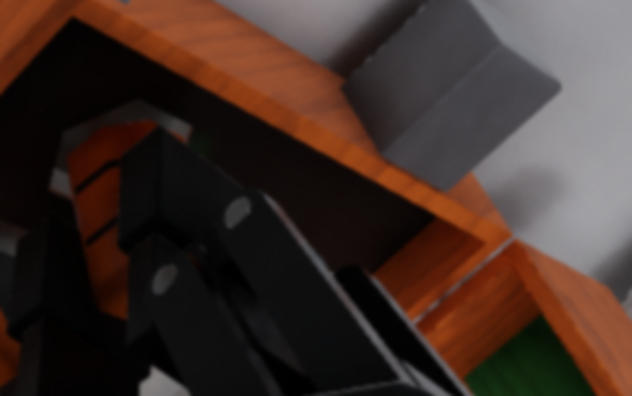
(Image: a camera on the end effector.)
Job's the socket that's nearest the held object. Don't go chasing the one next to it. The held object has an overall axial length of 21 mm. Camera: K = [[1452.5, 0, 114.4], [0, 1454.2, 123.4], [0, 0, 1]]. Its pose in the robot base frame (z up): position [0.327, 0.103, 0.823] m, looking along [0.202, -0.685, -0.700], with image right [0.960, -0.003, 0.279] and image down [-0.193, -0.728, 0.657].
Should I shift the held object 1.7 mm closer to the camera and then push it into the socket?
Not yet. That move goes the wrong way. Tilt the held object's tail end 7 deg right and 4 deg closer to the camera, pivoting on its leading end. Shift the held object 1.7 mm farther from the camera. Then guide it straight in.
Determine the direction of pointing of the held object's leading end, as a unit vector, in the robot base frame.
[0.10, 0.11, -0.99]
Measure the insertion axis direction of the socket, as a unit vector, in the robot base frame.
[0.00, 0.00, -1.00]
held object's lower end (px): (125, 158)
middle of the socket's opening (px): (121, 159)
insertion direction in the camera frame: [-0.28, -0.66, 0.70]
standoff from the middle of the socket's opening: 1.6 mm
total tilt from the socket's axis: 8 deg
